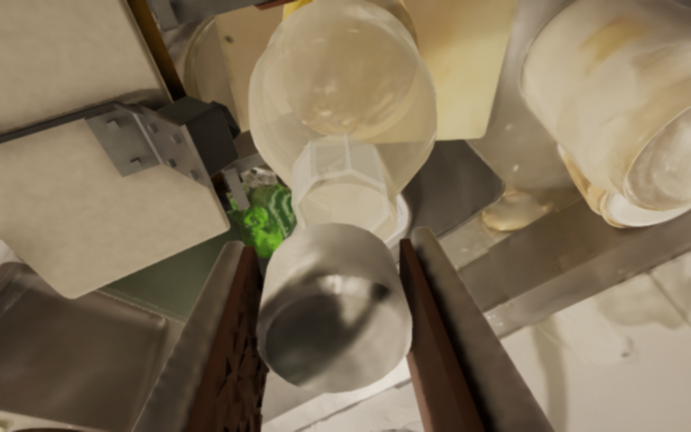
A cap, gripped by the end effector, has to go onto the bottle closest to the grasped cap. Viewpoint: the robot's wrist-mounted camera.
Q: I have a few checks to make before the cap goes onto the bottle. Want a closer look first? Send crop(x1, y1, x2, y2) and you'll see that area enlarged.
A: crop(190, 50, 530, 390)
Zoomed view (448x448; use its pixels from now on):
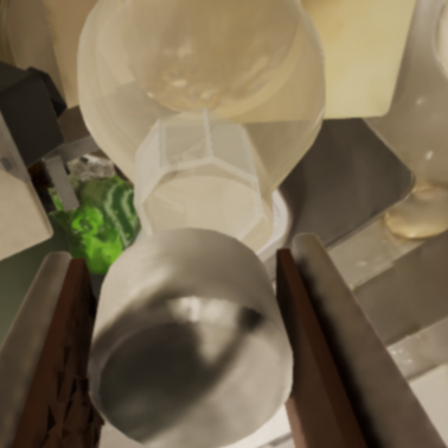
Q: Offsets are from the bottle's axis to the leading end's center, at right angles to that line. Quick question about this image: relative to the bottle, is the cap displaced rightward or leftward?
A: It's displaced leftward.
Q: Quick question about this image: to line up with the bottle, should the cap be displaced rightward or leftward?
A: It should be displaced rightward.
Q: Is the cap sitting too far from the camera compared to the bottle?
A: Yes
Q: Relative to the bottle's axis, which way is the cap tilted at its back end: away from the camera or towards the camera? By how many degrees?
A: 14° towards
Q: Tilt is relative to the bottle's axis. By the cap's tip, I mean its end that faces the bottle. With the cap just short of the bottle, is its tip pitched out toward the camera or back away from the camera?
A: Back away from the camera
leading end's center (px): (187,302)
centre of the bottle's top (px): (199,210)
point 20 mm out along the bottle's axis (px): (207,295)
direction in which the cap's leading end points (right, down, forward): [-0.07, -0.48, 0.87]
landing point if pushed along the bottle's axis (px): (184,240)
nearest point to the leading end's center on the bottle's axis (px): (205,272)
